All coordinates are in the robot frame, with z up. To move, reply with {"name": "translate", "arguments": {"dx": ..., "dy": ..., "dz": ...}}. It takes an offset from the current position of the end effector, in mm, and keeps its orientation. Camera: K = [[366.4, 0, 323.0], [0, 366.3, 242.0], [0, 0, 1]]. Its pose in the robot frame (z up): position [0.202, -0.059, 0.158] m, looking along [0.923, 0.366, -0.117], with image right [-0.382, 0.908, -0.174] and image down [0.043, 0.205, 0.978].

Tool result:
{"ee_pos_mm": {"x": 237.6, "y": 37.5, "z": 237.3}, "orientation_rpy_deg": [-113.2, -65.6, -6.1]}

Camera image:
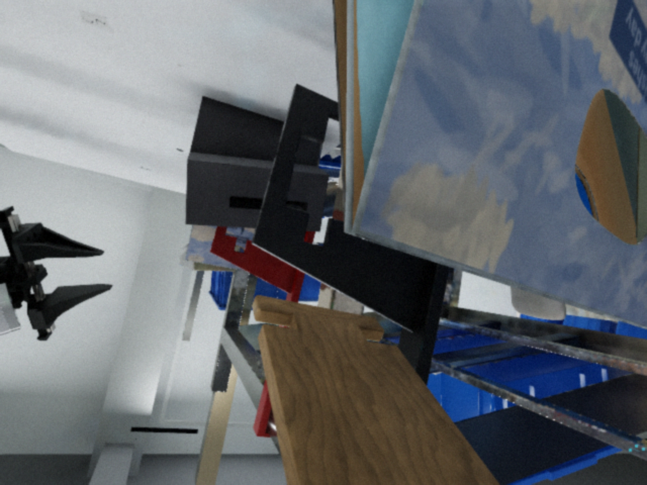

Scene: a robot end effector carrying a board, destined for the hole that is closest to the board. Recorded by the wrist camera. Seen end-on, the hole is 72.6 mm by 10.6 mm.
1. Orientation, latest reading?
[-113.2, -65.6, -6.1]
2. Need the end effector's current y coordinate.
37.5 mm
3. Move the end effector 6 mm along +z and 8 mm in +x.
{"name": "translate", "arguments": {"dx": 8.0, "dy": 0.0, "dz": 6.0}}
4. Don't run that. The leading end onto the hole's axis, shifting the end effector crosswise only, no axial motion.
{"name": "translate", "arguments": {"dx": -4.0, "dy": -2.9, "dz": -8.8}}
